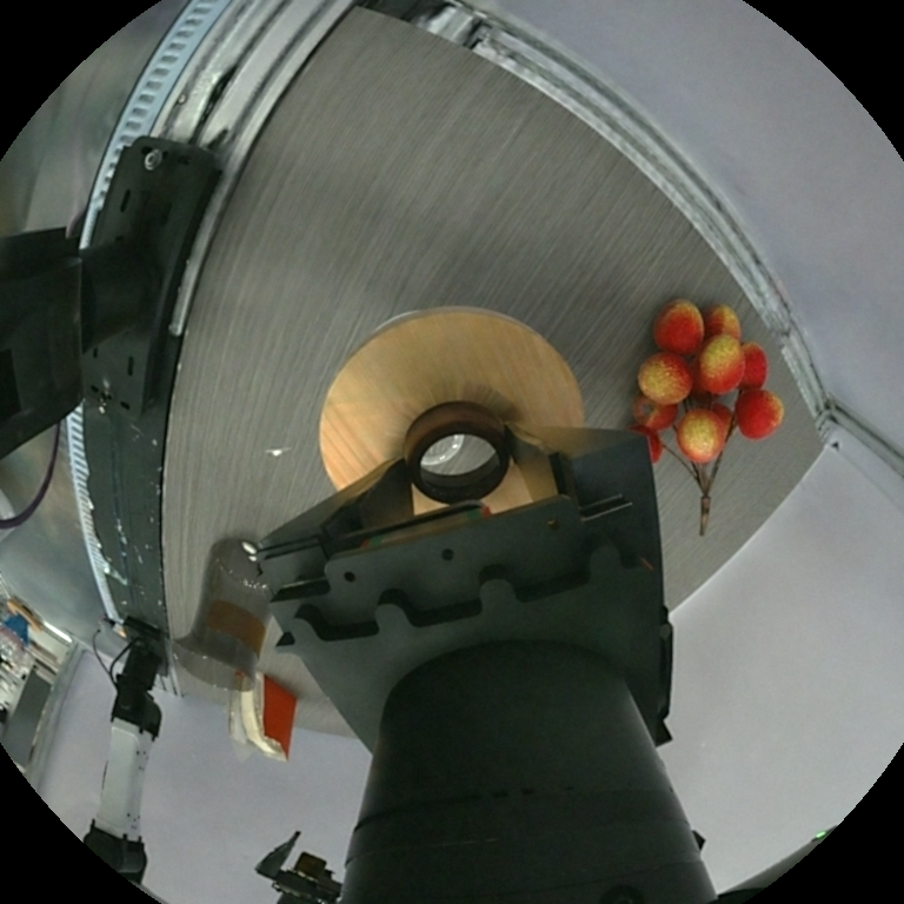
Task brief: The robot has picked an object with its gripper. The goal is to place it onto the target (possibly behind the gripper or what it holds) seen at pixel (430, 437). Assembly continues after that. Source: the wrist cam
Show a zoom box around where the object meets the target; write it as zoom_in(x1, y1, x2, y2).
zoom_in(280, 150, 710, 580)
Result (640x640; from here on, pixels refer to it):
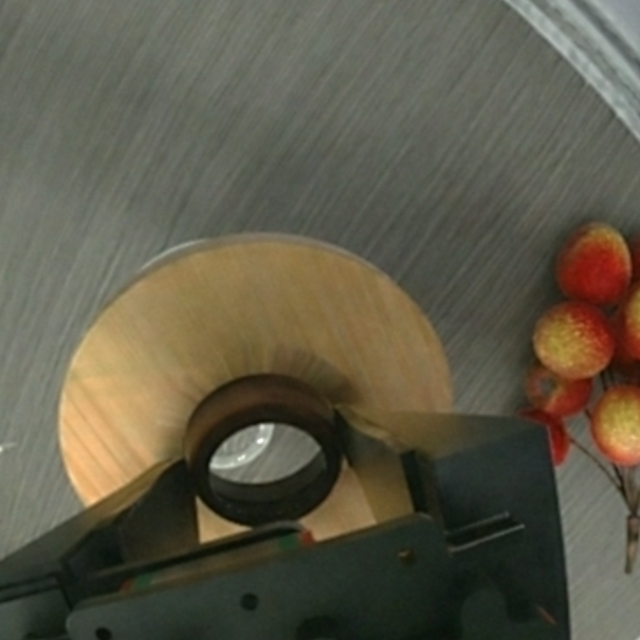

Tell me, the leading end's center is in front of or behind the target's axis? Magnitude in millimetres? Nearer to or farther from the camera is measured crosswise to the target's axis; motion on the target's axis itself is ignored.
5 mm in front

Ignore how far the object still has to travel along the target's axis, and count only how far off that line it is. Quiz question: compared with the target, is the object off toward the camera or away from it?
Toward it

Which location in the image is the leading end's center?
(257, 422)

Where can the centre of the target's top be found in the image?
(223, 427)

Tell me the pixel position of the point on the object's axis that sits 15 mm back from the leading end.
(263, 449)

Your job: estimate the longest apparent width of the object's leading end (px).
374

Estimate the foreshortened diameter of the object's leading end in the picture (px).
323

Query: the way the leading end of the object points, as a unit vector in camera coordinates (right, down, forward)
[-0.10, -0.56, 0.82]

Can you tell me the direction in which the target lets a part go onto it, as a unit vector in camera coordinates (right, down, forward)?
[-0.10, -0.53, 0.84]

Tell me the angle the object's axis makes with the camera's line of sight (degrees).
32

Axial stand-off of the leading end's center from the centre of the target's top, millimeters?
9 mm

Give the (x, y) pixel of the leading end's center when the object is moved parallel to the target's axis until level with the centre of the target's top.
(255, 409)
